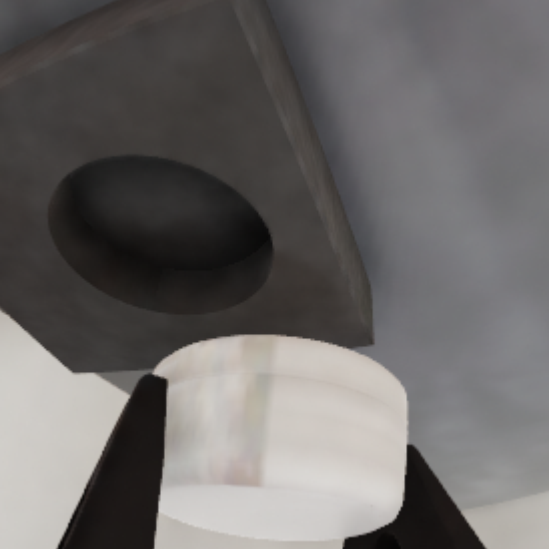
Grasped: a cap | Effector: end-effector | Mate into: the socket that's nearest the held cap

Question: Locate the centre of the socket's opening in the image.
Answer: (157, 247)
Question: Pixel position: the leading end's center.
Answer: (278, 398)
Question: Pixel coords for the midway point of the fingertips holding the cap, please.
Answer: (274, 432)
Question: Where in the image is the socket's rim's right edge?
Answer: (272, 267)
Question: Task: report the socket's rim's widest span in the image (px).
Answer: 232 px
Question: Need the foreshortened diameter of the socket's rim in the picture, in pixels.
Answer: 150 px
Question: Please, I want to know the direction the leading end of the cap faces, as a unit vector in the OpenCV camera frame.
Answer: [0.10, -0.70, 0.71]
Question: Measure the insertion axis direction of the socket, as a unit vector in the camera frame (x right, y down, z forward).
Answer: [0.09, -0.70, 0.71]
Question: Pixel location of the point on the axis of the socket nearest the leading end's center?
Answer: (125, 360)
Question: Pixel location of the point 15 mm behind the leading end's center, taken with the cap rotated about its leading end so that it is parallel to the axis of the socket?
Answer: (271, 484)
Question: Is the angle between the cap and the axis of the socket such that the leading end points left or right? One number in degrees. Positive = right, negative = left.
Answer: +1
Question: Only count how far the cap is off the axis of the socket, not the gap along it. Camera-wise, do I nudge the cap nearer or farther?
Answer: nearer
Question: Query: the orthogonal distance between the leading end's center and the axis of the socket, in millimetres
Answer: 25.6 mm
